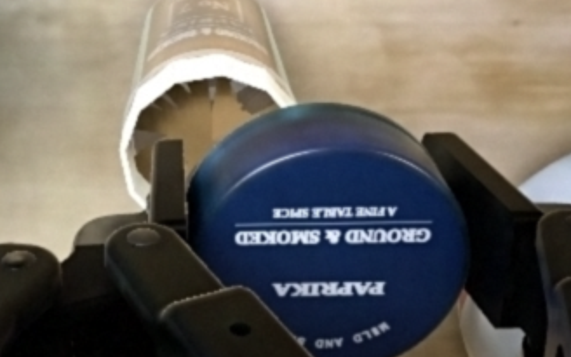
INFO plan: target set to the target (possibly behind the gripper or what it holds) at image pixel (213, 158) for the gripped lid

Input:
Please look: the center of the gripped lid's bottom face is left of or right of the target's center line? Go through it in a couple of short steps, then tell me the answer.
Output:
Leading end at x=312, y=219, target at x=213, y=158
Gap along the axis ≈ 34.9 mm
Pushed straight on, it lands at x=289, y=146
Its miss has a component of 77.1 px right
Scale that way ≈ 4.16 px/mm
Offset = 77.1 / 4.16 = 18.5 mm
So: right
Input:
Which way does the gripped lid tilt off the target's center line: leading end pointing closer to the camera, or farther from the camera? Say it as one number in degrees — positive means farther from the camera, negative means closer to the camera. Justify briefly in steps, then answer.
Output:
Leading end at x=312, y=219
10 mm back along its center line: x=322, y=250
If it were straight, that would be at x=320, y=246
The difference has a component of 3.8 px farther from the camera
At about 4.7 px/mm, that's 3.8 / 4.7 = 0.8 mm
Its back end leans asin(0.8 / 10) = 5° that way, so its leading end points closer to the camera
So: -5
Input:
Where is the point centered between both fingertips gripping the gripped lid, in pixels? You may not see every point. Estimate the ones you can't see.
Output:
x=299, y=171
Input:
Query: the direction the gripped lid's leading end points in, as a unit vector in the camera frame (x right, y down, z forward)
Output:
[0.02, -0.37, 0.93]
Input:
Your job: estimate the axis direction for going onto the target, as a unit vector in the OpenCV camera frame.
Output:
[0.06, -0.30, 0.95]
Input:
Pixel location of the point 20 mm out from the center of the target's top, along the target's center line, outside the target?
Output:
x=216, y=197
